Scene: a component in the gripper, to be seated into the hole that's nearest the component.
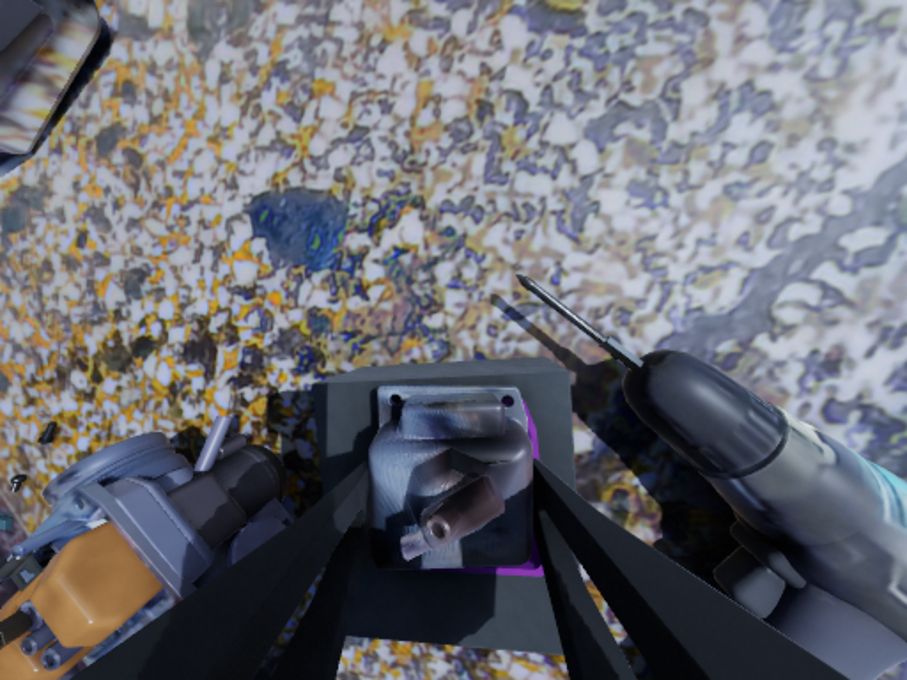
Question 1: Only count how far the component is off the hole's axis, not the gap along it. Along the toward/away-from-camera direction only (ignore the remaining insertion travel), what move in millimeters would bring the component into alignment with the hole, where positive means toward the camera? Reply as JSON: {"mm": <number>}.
{"mm": -10}
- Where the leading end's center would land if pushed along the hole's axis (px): (455, 461)
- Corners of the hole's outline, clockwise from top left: (388, 409), (534, 404), (544, 570), (401, 563)
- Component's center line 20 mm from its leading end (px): (453, 500)
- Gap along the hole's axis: 6 mm

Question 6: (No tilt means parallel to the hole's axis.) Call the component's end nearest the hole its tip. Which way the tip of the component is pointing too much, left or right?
It points too much to the left.

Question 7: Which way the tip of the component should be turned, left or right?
It should be turned to the right.
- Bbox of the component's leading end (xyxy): [378, 383, 530, 550]

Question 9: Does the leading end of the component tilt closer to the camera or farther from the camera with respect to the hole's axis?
Farther
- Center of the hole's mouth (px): (464, 488)

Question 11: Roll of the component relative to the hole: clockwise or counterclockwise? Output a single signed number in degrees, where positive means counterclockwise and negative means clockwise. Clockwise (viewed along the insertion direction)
-5

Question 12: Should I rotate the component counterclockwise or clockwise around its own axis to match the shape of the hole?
Counterclockwise
